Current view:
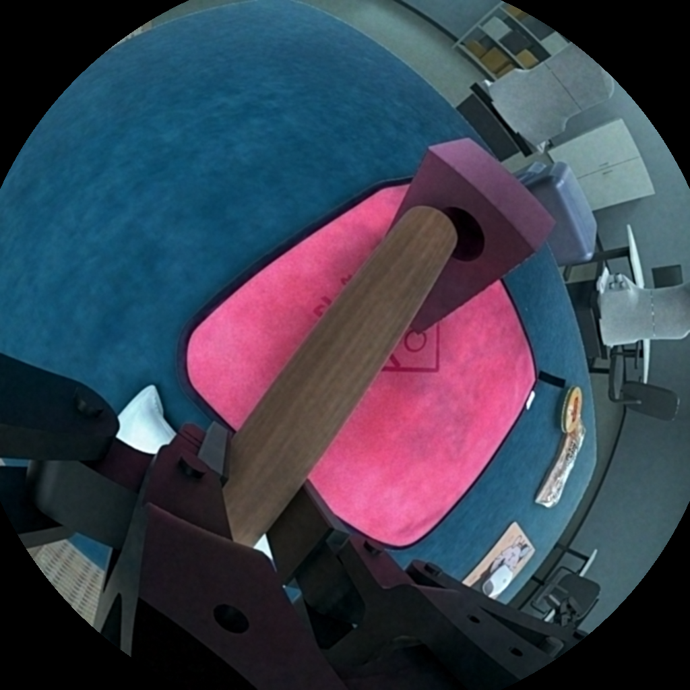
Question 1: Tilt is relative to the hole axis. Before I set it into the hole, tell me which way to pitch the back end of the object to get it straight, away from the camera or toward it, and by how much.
Away from the camera by 1.8°
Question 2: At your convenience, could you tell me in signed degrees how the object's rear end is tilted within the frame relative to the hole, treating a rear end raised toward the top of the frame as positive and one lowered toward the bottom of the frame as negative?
-14.2°
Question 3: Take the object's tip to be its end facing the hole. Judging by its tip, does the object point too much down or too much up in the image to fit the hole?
up
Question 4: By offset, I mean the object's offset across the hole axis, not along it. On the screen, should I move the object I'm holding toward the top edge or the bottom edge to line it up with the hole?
bottom
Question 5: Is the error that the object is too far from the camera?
Yes
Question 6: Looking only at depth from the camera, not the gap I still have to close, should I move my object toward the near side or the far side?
Toward the near side.
